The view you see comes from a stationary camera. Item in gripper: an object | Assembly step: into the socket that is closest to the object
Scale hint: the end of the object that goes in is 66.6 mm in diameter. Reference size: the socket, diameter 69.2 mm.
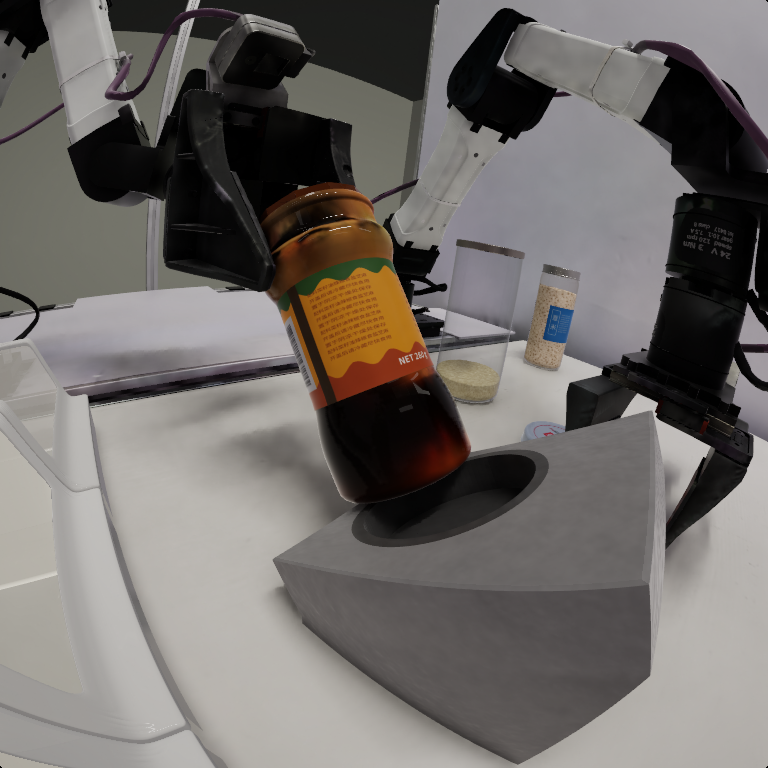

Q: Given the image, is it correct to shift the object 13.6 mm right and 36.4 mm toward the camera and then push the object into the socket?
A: Yes. It's already straight, so go ahead.
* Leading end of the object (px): (408, 476)
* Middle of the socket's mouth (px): (448, 491)
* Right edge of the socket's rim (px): (529, 458)
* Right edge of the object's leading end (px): (469, 452)
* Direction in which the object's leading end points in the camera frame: [0.36, 0.93, -0.02]
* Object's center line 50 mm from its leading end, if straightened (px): (371, 378)
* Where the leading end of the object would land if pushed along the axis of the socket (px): (409, 479)
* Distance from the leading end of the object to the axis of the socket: 38.9 mm
